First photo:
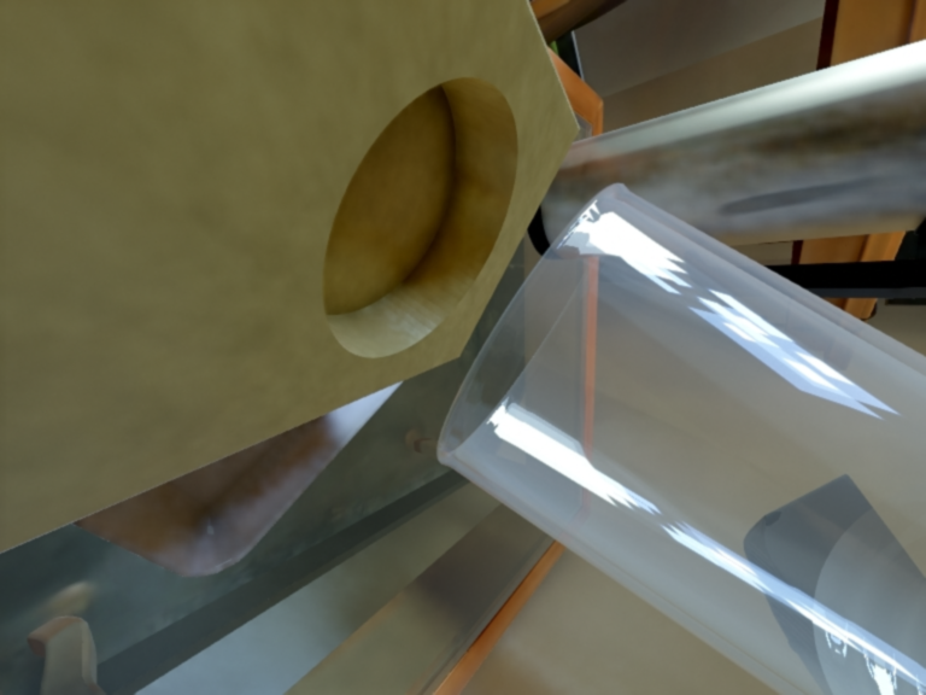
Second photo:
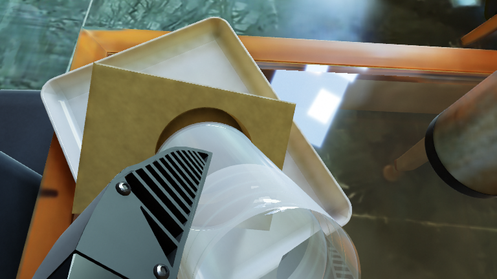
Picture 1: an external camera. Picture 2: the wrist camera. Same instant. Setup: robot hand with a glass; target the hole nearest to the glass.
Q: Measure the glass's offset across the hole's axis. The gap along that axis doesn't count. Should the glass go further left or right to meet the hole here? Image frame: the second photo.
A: right
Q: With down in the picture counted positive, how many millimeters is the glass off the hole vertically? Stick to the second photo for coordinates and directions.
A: 5.8 mm
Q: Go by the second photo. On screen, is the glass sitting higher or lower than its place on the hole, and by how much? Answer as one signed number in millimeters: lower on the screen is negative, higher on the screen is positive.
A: -5.8 mm
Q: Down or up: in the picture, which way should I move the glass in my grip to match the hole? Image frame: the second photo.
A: up
